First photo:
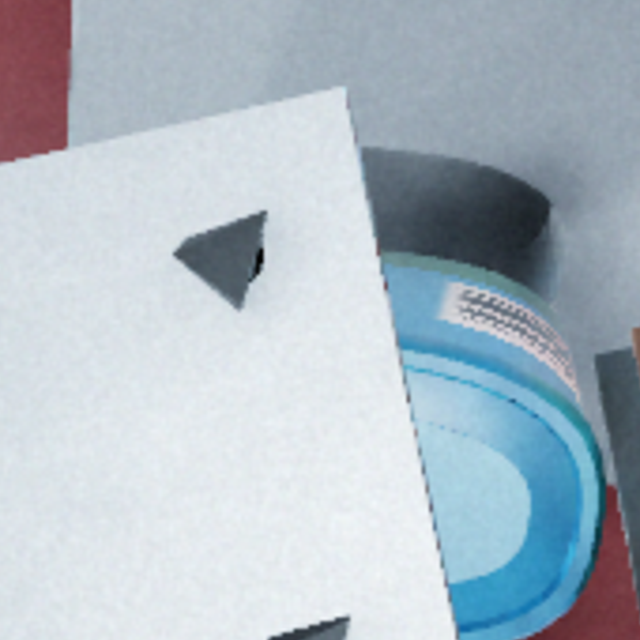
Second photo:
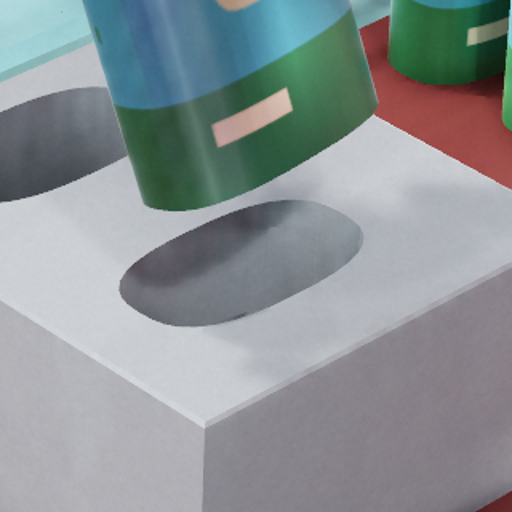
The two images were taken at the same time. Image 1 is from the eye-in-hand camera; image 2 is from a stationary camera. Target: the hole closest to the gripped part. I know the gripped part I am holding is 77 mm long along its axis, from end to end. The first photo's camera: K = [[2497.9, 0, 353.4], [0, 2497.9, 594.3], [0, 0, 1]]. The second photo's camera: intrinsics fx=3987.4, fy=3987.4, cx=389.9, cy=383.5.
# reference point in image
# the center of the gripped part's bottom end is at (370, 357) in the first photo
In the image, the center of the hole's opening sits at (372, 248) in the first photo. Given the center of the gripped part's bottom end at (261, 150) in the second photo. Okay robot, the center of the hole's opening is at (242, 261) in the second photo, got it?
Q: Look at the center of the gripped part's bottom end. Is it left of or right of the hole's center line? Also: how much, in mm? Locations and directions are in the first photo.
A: Left, 0.2 mm
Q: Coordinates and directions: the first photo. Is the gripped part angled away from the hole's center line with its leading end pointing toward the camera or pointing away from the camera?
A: Away
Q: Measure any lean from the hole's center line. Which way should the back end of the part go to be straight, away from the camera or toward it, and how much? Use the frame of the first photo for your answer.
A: Away from the camera, 20 degrees.
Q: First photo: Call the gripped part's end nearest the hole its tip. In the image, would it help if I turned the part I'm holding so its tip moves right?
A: No
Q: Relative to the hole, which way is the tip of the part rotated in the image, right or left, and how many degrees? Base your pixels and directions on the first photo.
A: Right, 3 degrees
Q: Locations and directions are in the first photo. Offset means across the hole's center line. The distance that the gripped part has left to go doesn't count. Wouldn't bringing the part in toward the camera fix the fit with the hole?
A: Yes
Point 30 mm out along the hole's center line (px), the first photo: (372, 381)
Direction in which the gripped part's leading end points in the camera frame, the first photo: [0.06, -0.21, 0.98]
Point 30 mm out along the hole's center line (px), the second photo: (249, 79)
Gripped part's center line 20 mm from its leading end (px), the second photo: (223, 18)
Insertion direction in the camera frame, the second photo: [-0.05, 0.82, 0.57]
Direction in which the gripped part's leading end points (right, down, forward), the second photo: [0.25, 0.88, 0.40]
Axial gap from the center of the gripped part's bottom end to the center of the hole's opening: 19.7 mm
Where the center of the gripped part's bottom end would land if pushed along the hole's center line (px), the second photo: (256, 269)
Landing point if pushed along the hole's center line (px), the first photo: (370, 272)
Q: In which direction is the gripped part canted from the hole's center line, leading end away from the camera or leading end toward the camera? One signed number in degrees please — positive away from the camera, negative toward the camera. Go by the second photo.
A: -10
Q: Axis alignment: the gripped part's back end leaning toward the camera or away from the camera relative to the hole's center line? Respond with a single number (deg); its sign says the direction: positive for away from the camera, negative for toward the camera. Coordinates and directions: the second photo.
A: 10
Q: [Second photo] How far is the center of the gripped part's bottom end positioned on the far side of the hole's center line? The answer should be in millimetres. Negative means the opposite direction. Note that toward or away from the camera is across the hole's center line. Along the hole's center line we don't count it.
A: -1.9
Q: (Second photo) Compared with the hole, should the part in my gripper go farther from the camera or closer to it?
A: It should go farther from the camera.
